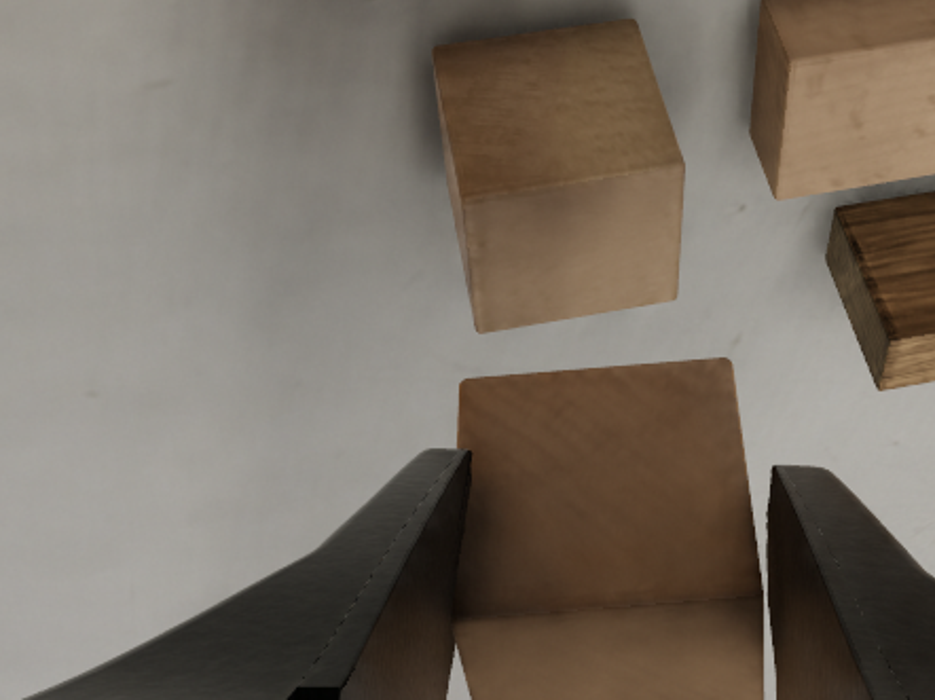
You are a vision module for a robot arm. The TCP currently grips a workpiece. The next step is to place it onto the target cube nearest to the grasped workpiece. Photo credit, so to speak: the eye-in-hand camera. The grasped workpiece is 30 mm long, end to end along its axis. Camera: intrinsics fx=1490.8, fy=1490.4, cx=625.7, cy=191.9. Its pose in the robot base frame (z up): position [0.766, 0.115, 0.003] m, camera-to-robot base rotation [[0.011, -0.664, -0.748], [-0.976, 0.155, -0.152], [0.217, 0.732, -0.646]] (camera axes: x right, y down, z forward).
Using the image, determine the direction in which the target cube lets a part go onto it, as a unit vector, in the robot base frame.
[0.00, 0.00, -1.00]
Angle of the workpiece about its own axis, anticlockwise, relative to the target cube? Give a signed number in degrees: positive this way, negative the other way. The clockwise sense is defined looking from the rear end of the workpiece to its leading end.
+4
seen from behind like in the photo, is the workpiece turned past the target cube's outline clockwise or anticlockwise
anticlockwise
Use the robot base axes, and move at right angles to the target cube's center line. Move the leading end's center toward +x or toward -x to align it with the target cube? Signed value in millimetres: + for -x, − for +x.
+11.3
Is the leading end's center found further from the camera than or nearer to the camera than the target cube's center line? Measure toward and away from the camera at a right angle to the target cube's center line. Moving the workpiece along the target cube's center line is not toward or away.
Nearer
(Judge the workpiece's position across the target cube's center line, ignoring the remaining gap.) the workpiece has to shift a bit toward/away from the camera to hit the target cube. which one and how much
away, 11.8 mm
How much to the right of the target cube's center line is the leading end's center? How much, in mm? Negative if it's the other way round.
-2.5
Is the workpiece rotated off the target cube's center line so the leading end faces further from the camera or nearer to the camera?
Further
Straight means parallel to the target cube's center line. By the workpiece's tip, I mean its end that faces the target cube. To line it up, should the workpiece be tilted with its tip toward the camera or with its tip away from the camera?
Tilt it 7° with its tip toward the camera.
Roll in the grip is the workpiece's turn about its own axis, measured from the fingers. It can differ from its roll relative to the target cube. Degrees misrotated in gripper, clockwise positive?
-5°
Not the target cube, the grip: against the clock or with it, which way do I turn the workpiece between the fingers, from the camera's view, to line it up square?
with
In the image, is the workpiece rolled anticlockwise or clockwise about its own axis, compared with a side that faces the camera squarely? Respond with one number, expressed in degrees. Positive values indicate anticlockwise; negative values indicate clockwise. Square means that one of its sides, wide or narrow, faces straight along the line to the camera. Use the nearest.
+3
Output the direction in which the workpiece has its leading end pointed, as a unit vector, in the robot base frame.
[-0.11, -0.17, -0.98]
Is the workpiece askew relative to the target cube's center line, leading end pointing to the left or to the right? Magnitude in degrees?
Right, 9°
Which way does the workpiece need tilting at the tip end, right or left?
Left
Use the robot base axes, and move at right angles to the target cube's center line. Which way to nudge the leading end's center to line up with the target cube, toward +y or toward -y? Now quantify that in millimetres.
-y, 4.1 mm
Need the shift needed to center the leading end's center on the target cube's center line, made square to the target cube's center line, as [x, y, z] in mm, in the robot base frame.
[-11.3, -4.1, 0.0]
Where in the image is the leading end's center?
(605, 448)
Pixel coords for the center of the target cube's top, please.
(577, 255)
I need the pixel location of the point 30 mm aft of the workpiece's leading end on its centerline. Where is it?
(617, 688)
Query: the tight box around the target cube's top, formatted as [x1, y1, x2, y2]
[460, 164, 688, 338]
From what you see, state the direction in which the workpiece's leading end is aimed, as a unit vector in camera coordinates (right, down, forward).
[-0.05, -0.67, 0.74]
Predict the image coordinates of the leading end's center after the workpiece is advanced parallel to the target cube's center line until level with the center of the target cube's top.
(545, 205)
